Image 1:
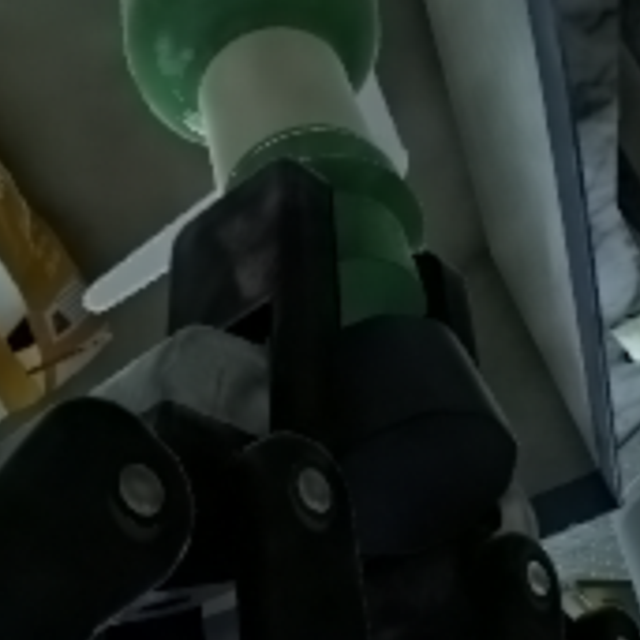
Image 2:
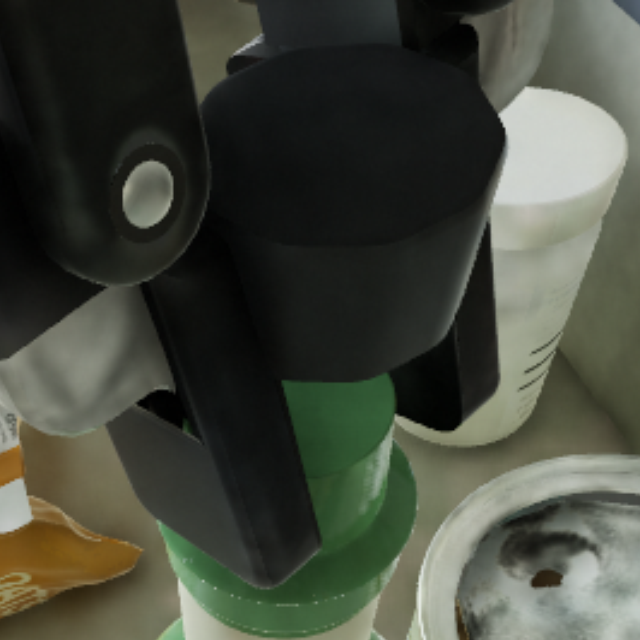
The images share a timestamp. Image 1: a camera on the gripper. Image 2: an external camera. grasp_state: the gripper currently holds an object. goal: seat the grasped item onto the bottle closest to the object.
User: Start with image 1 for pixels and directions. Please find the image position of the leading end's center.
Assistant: (372, 391)

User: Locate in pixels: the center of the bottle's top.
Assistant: (348, 322)

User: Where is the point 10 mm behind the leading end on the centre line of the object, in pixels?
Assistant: (401, 455)

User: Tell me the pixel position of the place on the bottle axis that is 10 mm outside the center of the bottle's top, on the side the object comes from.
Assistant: (367, 379)

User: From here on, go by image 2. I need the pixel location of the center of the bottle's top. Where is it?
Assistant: (286, 397)

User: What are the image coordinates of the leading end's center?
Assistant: (320, 281)

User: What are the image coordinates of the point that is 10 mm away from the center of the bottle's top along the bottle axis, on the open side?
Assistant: (290, 321)

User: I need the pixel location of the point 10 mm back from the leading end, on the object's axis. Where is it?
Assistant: (331, 186)

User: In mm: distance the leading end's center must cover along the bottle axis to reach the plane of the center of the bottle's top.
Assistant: 14.1 mm

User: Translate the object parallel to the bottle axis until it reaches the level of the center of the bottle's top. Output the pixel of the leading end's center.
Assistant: (310, 393)

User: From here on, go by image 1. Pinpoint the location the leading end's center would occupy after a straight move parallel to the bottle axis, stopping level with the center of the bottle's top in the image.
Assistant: (345, 309)

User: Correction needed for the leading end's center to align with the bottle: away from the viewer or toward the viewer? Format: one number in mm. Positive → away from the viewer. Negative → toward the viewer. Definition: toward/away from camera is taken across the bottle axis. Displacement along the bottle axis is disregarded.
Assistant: 2.3

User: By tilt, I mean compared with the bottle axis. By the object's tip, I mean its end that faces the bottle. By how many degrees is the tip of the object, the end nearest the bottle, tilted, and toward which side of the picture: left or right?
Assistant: 4.0° to the left

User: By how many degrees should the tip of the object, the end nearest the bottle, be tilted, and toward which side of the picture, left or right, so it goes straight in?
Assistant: 4.0° to the right

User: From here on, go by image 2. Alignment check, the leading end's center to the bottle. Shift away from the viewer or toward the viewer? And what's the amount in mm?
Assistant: Toward, 0.6 mm
